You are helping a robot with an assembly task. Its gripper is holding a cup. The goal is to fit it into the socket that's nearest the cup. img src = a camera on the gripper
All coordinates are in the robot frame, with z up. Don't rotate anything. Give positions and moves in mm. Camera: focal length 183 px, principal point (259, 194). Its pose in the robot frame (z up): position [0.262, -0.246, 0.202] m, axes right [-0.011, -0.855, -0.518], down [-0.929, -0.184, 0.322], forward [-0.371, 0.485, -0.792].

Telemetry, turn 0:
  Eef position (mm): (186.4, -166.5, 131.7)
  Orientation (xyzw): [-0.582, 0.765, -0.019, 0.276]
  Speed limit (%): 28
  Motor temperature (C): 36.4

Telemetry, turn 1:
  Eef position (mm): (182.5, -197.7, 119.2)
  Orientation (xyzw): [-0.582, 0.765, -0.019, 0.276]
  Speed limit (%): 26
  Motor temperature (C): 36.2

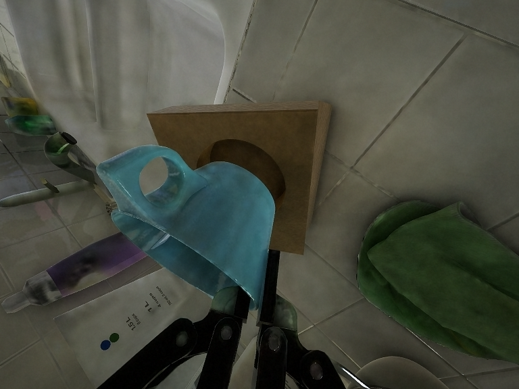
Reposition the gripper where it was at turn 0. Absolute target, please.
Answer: (186.4, -166.5, 131.7)
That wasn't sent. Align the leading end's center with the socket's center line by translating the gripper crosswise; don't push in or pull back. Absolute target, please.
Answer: (184.2, -195.0, 120.4)
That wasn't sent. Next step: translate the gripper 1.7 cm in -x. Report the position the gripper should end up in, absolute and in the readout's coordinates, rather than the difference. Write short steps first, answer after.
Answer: Now at (182.5, -197.7, 119.2)
Move by (-17.0, 0.0, 0.0)
x: 182.5 - 17.0 = 165.5
y: -197.7 + 0.0 = -197.7
z: 119.2 + 0.0 = 119.2
Answer: (165.5, -197.7, 119.2)
